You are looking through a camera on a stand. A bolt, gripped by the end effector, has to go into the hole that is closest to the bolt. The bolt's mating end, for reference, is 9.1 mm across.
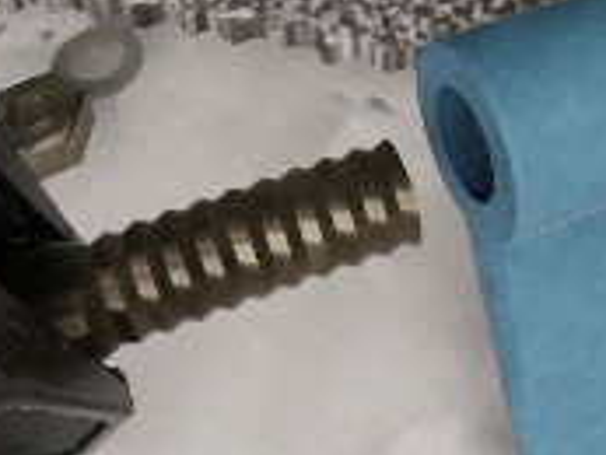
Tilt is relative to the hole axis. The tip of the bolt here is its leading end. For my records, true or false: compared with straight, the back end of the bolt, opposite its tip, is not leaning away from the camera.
False
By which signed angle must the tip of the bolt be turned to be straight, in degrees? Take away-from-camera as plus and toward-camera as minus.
+3°
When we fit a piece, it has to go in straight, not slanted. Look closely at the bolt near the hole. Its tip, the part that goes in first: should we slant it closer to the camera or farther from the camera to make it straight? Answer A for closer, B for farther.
B
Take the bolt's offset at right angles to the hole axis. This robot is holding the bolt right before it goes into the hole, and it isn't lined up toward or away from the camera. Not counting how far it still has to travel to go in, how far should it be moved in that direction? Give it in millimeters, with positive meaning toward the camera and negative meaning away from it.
-5 mm
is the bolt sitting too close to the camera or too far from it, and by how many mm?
too close to the camera, 5 mm
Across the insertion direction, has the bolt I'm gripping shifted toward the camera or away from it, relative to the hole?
It has shifted toward the camera.
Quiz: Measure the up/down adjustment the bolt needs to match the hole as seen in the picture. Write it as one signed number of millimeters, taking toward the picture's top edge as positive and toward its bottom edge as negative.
+2 mm
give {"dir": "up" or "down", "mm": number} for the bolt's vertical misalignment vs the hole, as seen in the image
{"dir": "down", "mm": 2}
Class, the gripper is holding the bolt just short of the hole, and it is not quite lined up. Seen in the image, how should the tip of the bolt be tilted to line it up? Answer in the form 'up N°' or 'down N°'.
up 4°
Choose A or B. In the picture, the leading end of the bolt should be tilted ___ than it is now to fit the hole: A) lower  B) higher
B
